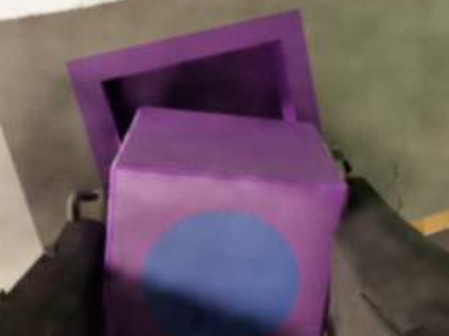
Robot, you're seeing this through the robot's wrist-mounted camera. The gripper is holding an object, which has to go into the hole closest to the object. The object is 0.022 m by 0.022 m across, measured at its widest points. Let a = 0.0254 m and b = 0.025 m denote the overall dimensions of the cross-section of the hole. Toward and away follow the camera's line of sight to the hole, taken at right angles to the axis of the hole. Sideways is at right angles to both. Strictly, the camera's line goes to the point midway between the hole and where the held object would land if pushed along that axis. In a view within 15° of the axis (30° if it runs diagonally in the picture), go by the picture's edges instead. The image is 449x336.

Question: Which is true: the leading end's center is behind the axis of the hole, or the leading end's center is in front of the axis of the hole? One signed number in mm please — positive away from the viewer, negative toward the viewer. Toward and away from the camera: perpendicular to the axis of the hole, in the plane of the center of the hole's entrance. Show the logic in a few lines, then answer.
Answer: Leading end at x=219, y=196, hole at x=212, y=146
Gap along the axis ≈ 9.6 mm
Pushed straight in, it lands at x=208, y=172
Its miss has a component of 21.6 px away from the viewer
Scale that way ≈ 6.65 px/mm
Offset = 21.6 / 6.65 = 3.2 mm
So: 3.2
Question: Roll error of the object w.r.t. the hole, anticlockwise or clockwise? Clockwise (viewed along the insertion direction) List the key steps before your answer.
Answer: Across its leading end, its midline runs from x=132, y=188 to x=304, y=203
Matched to the hole, that would run from x=135, y=213 to x=303, y=179
So it's rolled about 17° clockwise
So: Clockwise
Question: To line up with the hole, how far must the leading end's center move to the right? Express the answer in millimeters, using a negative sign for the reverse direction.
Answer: 2.3
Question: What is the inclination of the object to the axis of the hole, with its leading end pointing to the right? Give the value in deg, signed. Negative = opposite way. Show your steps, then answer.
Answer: Leading end at x=219, y=196
20 mm back along its center line: x=221, y=272
If it were straight, that would be at x=254, y=266
The difference has a component of 32.0 px to the left
At about 10.24 px/mm, that's 32.0 / 10.24 = 3.1 mm
Its rear end leans asin(3.1 / 20) = 9° that way, so its leading end points to the right
So: 9
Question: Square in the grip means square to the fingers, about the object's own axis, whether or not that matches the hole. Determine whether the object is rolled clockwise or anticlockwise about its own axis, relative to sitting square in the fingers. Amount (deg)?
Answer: Clockwise, 9°
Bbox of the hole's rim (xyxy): [99, 40, 310, 248]
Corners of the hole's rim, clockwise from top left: x=99, y=80, x=283, y=40, x=310, y=202, x=143, y=248
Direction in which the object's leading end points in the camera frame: [-0.09, -0.28, 0.96]
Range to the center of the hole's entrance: 9.1 cm
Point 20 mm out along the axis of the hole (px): x=241, y=195
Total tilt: 10°
